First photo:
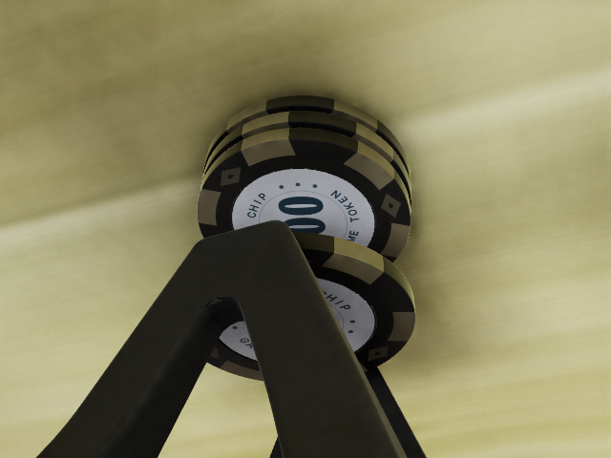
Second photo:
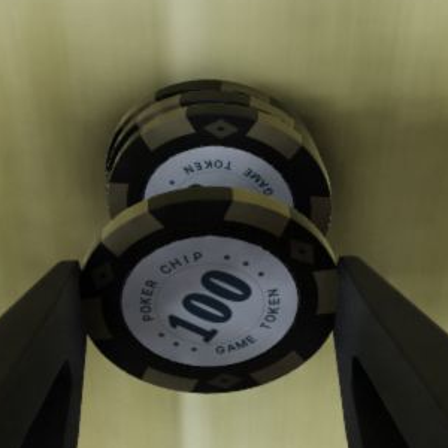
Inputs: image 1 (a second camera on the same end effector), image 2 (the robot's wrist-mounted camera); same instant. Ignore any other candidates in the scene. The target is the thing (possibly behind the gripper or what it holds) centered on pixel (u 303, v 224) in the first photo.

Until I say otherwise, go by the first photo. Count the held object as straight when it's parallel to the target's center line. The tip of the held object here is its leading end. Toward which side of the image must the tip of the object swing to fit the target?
Right
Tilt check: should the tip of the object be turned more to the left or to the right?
right
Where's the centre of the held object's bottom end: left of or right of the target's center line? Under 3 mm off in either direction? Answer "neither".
neither
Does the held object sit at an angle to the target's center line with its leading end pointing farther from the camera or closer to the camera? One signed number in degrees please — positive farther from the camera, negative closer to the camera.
-5
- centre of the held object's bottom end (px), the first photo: (293, 308)
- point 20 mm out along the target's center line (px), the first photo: (295, 306)
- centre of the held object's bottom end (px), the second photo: (209, 290)
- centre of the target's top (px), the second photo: (218, 209)
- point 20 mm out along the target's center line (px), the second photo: (208, 288)
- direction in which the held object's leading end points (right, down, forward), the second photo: [-0.01, -0.53, 0.85]
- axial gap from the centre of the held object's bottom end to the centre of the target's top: 20 mm
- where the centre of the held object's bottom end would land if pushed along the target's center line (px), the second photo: (218, 210)
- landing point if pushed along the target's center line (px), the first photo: (302, 225)
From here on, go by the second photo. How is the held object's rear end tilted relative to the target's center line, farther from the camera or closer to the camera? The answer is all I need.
closer
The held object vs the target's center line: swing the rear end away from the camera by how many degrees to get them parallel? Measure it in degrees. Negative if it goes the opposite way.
2
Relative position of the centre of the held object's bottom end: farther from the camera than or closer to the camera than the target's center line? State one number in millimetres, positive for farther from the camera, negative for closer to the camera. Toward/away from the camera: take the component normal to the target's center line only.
0
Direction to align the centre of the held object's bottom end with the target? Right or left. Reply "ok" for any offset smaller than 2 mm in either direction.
ok
